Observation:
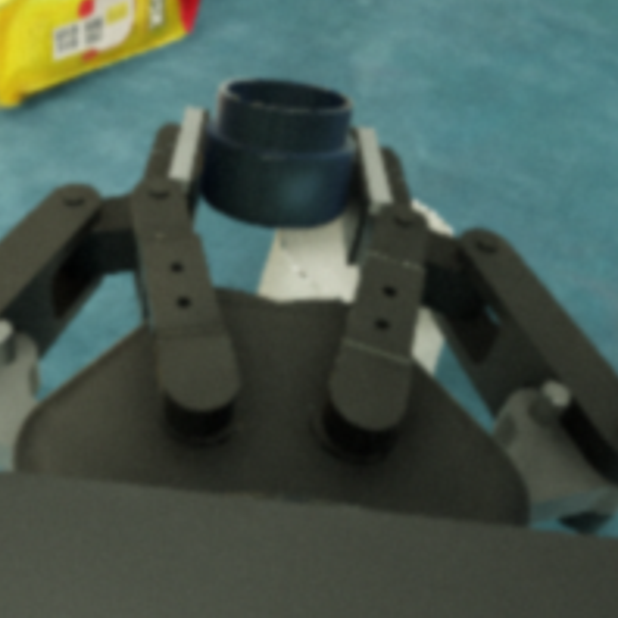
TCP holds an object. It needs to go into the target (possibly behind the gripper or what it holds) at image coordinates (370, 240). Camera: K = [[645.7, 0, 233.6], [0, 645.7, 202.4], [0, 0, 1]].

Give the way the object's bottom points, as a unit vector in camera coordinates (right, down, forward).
[-0.11, 0.92, 0.39]
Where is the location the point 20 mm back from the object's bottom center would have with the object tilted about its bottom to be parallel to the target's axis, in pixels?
(280, 142)
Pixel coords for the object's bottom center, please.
(271, 200)
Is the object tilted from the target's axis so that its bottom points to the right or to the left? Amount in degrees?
3 degrees right
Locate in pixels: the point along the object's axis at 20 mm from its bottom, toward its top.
(280, 133)
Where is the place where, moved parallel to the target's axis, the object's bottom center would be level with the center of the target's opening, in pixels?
(267, 223)
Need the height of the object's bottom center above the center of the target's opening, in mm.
8.8
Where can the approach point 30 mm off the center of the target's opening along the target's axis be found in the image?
(395, 156)
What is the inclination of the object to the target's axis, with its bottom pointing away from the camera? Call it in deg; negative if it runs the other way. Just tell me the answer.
-17
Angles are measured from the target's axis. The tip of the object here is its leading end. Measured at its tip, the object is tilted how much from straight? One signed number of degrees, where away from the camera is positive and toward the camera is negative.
-17°
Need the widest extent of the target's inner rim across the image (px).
183
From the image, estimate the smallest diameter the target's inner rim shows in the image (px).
116
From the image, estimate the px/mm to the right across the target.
3.5
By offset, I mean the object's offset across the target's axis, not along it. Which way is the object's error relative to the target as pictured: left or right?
Left
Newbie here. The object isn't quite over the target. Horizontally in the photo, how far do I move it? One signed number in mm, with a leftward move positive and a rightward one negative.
-30.0 mm
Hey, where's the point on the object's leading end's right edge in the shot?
(343, 213)
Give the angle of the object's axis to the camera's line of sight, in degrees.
68
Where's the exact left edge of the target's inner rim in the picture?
(283, 220)
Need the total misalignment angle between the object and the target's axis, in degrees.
17
